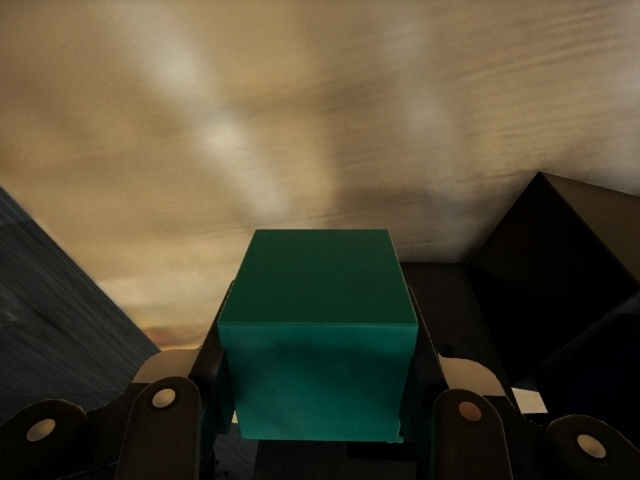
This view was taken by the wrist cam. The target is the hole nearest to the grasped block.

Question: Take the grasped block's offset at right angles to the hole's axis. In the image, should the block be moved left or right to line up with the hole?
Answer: Right
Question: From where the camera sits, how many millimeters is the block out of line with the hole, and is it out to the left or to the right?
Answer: 30.4 mm, to the left
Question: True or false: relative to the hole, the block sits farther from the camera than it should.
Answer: False
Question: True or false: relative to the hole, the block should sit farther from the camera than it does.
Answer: True
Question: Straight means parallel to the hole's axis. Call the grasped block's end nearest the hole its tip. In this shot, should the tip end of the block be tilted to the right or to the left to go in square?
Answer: It should be tilted to the left.
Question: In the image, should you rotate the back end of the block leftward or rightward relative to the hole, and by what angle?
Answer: Rightward, 3°
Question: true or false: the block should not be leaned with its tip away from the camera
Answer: false
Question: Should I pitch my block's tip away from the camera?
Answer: Yes.
